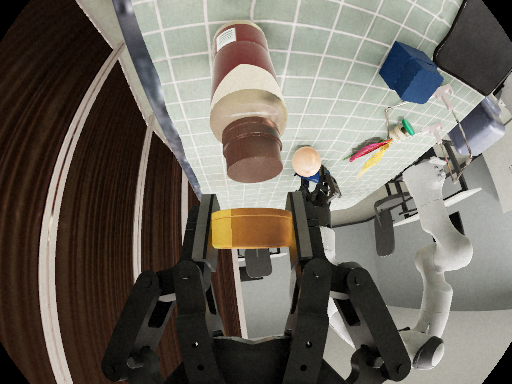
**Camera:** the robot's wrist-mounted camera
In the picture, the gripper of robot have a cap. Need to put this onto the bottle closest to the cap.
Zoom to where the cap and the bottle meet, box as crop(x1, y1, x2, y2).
crop(160, 130, 350, 320)
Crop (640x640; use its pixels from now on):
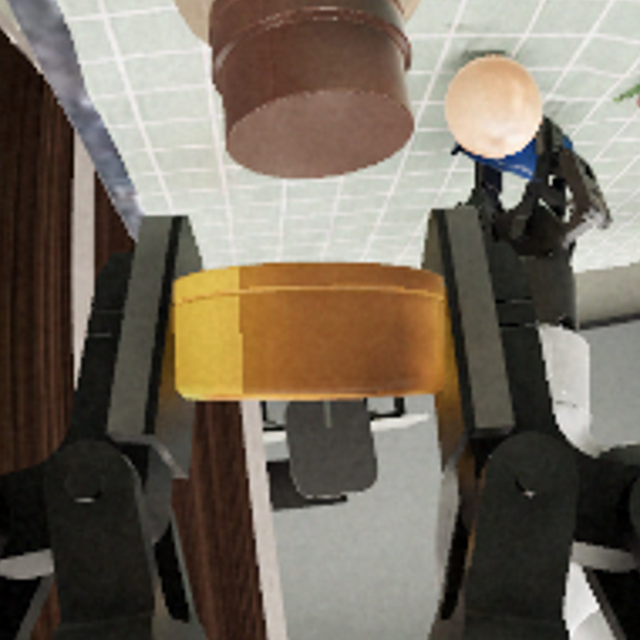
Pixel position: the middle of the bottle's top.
[320, 141]
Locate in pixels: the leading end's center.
[309, 286]
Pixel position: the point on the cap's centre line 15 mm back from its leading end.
[311, 387]
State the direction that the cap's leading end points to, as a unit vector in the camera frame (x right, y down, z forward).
[-0.02, -0.96, 0.26]
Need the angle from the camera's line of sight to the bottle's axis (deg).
63°
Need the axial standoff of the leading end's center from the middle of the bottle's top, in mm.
29.5 mm
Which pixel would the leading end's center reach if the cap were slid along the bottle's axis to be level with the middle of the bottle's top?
[289, 112]
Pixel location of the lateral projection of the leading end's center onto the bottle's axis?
[341, 300]
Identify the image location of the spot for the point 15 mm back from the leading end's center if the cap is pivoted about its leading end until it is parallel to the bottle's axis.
[321, 386]
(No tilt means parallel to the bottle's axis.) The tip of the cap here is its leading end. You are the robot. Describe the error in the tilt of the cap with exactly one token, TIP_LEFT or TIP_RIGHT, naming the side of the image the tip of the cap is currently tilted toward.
TIP_RIGHT
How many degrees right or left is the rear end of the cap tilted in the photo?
6° left.
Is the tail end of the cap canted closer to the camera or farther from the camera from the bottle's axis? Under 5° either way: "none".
Farther
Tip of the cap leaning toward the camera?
Yes
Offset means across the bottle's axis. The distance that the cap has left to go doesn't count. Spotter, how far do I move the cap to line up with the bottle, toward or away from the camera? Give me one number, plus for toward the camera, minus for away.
-11.8 mm
